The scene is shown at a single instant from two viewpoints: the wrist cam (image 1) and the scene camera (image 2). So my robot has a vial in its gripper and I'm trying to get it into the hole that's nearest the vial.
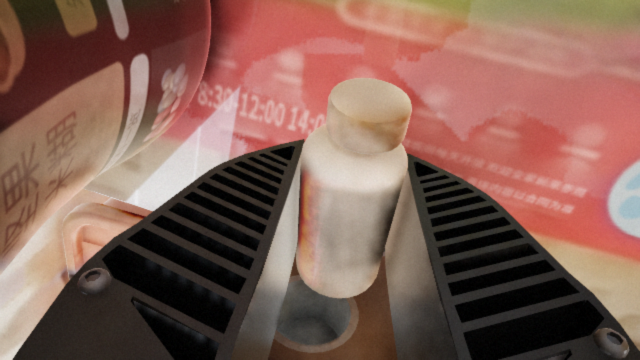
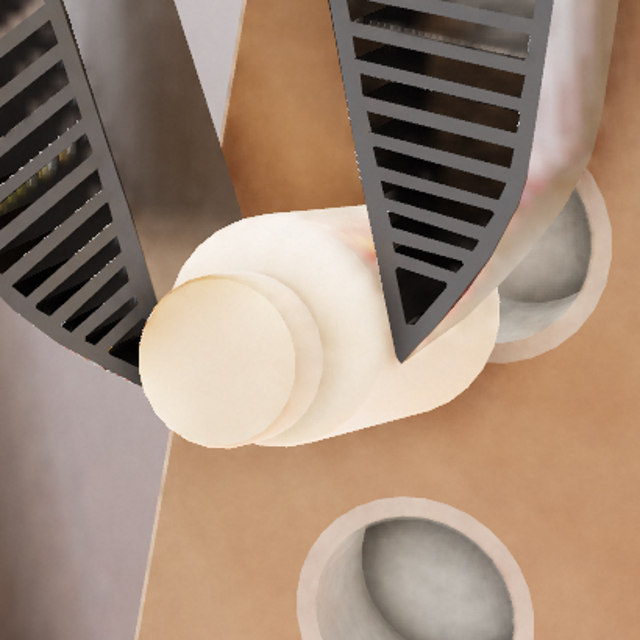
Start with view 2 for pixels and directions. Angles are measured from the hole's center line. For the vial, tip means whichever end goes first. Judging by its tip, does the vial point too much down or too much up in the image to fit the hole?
down
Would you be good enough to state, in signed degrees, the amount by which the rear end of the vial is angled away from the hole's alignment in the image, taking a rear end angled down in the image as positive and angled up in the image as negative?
-10.9°
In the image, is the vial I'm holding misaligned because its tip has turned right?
Yes
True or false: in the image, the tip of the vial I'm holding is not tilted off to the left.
True
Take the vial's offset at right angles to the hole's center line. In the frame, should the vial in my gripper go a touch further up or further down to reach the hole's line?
up
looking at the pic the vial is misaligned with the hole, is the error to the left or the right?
to the left
